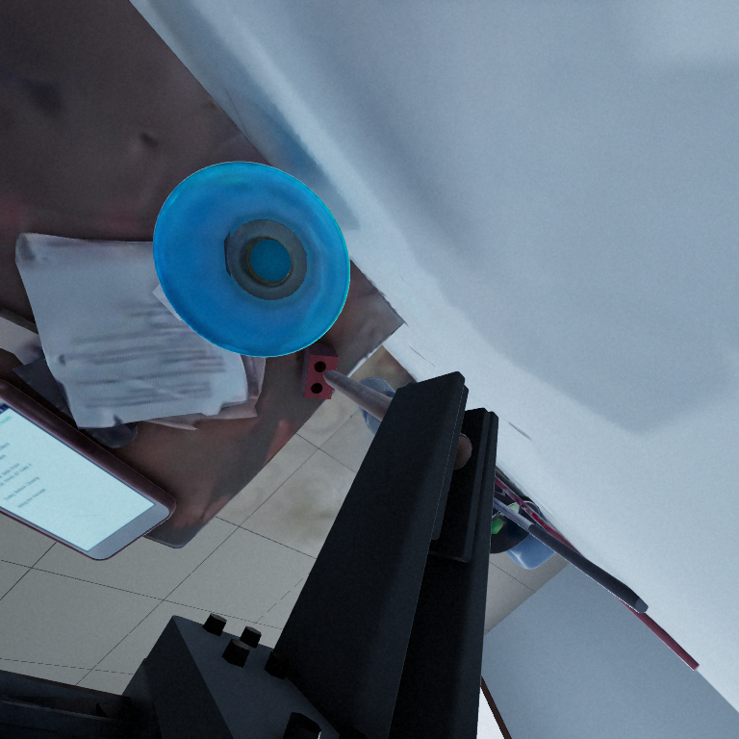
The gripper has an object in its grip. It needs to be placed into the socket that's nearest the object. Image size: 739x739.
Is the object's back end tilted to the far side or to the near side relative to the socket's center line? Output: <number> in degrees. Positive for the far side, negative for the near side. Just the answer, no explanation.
-11
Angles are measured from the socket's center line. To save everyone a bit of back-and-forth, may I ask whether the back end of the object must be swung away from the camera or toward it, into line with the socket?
Away
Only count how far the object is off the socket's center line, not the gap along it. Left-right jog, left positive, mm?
1.2 mm
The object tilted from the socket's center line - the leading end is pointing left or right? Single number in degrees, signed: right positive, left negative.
-10
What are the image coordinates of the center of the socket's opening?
[320, 366]
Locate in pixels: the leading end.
[324, 372]
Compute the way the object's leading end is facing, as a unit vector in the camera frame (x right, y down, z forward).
[-0.39, -0.14, 0.91]
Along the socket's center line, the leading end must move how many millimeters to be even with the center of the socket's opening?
8.9 mm
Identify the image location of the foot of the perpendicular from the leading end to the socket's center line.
[321, 371]
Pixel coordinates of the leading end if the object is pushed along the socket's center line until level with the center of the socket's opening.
[322, 368]
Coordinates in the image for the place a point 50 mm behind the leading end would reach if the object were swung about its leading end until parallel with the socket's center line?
[337, 407]
